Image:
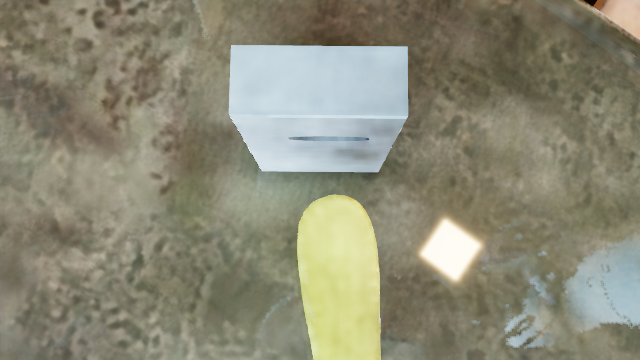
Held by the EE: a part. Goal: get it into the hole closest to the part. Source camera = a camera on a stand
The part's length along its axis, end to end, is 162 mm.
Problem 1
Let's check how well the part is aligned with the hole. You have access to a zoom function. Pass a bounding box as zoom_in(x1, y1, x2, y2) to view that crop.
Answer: zoom_in(100, 10, 450, 360)
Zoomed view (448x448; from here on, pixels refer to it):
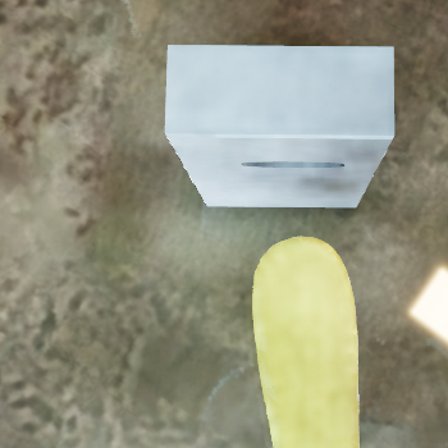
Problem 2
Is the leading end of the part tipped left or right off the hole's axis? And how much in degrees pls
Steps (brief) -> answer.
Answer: Leading end at (295,236)
30 mm back along its center line: (313,374)
If it were straight, that would be at (294,375)
The difference has a component of 18.6 px right
At about 4.67 px/mm, that's 18.6 / 4.67 = 4.0 mm
Its rear end leans asin(4.0 / 30) = 8° that way, so its leading end points left
Answer: 8° left
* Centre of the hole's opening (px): (293,164)
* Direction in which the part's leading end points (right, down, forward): [-0.12, -0.98, 0.13]
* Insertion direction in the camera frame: [0.01, -0.99, 0.15]
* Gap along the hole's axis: 16.2 mm
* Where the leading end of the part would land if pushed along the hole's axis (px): (296,164)
